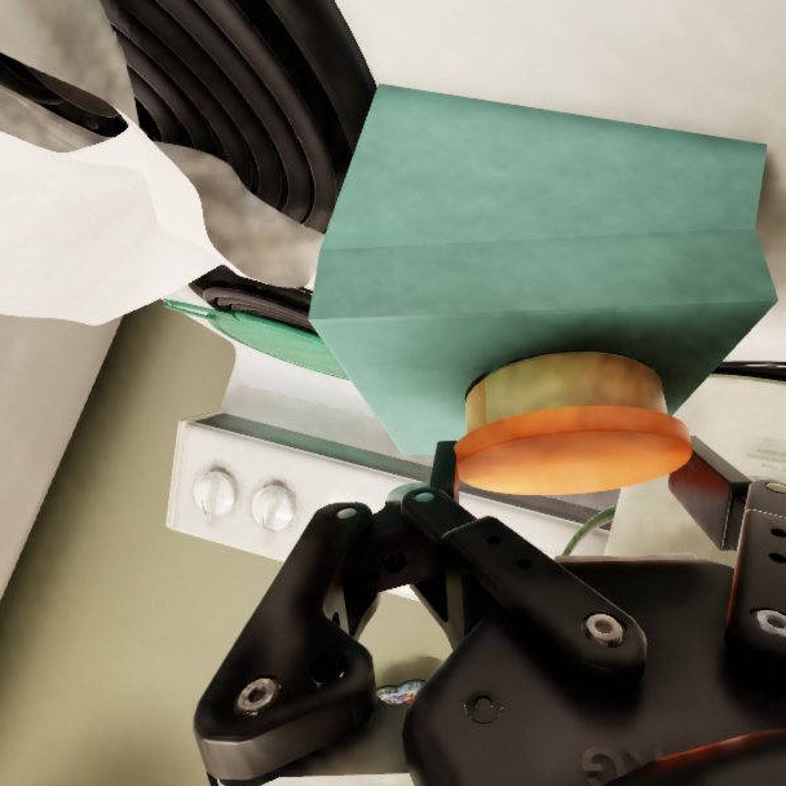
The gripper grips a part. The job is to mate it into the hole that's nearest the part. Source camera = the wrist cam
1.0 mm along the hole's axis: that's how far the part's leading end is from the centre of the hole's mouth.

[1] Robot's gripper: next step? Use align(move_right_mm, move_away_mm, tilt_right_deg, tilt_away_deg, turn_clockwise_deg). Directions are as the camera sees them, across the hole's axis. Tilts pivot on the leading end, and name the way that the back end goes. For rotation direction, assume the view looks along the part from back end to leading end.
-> align(0.0, 3.7, -1, 0, 0)
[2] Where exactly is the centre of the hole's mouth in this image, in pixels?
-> (560, 398)
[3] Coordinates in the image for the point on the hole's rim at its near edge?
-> (555, 351)
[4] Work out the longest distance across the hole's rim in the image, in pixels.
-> 198 px
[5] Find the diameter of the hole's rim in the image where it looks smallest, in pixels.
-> 80 px
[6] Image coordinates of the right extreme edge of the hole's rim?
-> (661, 389)
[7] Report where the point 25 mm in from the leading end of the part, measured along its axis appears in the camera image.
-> (567, 463)
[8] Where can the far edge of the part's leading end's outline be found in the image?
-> (562, 429)
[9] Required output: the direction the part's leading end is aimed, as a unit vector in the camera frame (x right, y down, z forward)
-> [-0.02, -0.92, 0.39]
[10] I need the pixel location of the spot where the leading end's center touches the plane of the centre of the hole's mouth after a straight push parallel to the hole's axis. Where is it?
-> (559, 394)
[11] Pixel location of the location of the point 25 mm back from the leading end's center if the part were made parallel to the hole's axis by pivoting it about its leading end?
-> (565, 463)
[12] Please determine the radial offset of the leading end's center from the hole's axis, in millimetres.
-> 3.7 mm
